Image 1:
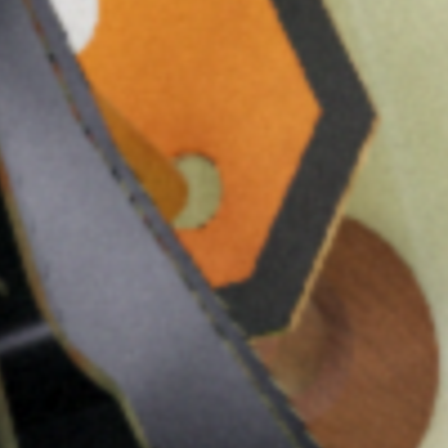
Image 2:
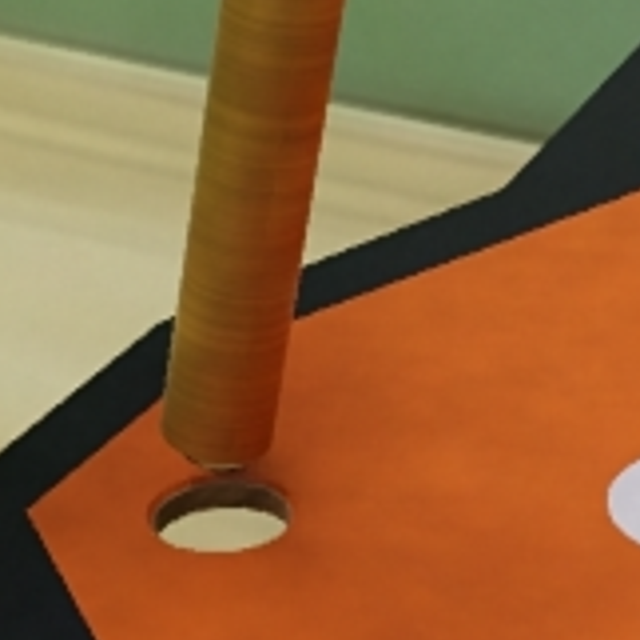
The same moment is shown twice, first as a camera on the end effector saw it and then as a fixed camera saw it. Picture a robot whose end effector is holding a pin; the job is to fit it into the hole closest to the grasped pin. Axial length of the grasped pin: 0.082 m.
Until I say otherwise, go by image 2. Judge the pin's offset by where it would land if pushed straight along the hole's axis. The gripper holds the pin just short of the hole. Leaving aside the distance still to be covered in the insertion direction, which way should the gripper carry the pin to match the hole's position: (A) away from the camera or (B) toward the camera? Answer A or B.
B

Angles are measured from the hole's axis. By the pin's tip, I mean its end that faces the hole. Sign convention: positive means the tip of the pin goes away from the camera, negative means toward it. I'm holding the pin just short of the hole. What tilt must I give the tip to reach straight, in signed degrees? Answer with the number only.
-6

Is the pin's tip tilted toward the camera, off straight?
No.

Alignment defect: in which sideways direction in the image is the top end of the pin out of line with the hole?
Right
